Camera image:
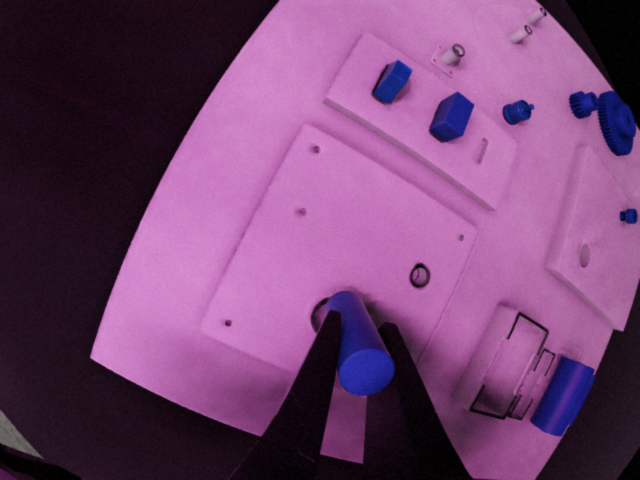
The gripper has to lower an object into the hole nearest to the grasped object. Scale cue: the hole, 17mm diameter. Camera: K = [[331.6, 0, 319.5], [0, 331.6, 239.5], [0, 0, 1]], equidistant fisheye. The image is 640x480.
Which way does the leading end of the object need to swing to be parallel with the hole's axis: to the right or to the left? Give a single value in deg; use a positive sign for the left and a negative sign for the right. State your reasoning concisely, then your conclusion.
Leading end at [344, 308]
30 mm back along its center line: [356, 342]
If it were straight, that would be at [369, 330]
The difference has a component of 12.1 px to the left
At about 2.87 px/mm, that's 12.1 / 2.87 = 4.2 mm
Its back end leans asin(4.2 / 30) = 8° that way, so its leading end points to the right
Answer: 8

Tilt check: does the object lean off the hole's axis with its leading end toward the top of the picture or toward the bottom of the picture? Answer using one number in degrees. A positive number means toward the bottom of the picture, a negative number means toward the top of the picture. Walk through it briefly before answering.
Leading end at [344, 308]
30 mm back along its center line: [356, 342]
If it were straight, that would be at [369, 330]
The difference has a component of 11.4 px toward the bottom of the picture
At about 2.82 px/mm, that's 11.4 / 2.82 = 4.0 mm
Its back end leans asin(4.0 / 30) = 8° that way, so its leading end points toward the top of the picture
Answer: -8

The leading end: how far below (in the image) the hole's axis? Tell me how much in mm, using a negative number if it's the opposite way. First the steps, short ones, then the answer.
Leading end at [344, 308], hole at [333, 318]
Gap along the axis ≈ 20.2 mm
Pushed straight in, it lands at [332, 298]
Its miss has a component of 20.7 px toward the top of the picture
Scale that way ≈ 2.03 px/mm
Offset = 20.7 / 2.03 = 10.2 mm
Answer: -10.2
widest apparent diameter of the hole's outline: 36 px
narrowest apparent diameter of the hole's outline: 33 px
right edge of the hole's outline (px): [350, 317]
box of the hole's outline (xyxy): [315, 301, 350, 335]
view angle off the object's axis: 24°
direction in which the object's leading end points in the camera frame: [-0.06, -0.18, 0.98]
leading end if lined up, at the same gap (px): [344, 331]
